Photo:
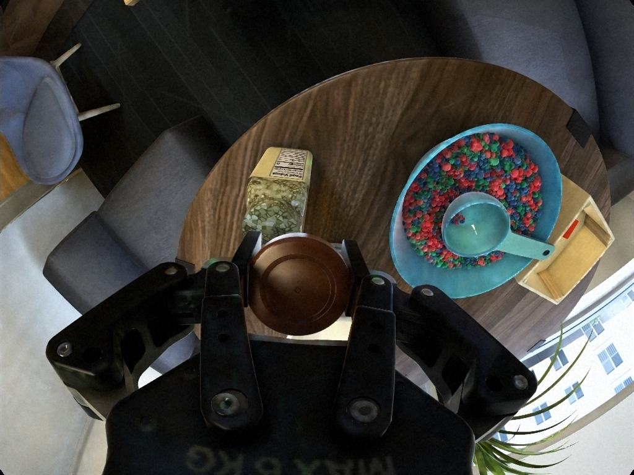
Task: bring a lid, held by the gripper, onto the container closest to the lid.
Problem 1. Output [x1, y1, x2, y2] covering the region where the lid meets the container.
[190, 150, 390, 350]
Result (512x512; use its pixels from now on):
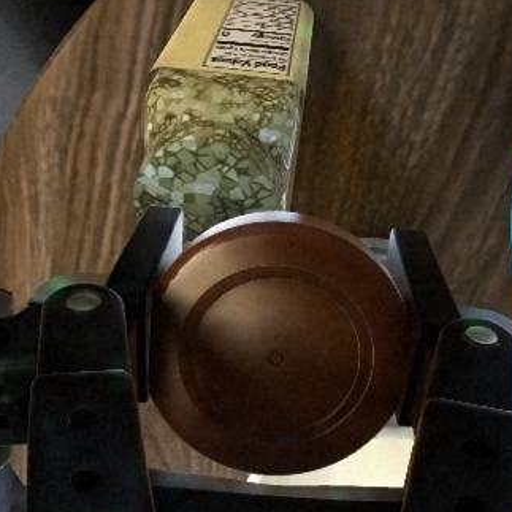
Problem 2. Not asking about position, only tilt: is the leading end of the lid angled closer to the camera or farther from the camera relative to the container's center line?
Farther
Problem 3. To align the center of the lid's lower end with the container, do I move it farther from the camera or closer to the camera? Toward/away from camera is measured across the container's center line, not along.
Farther
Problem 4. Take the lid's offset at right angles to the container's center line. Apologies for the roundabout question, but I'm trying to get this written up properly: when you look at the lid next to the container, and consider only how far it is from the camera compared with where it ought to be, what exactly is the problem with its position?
It's too close to the camera
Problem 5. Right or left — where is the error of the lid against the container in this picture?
Right
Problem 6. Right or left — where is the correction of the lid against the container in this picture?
Left
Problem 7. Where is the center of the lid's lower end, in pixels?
(277,336)
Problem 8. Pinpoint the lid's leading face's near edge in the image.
(307,213)
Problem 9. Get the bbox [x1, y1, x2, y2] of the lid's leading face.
[152, 210, 404, 447]
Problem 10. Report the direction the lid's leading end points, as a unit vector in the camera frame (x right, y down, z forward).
[-0.04, -0.16, 0.99]
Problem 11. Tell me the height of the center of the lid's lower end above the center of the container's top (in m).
0.0454 m
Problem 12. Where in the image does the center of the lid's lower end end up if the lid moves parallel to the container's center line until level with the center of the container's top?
(293,194)
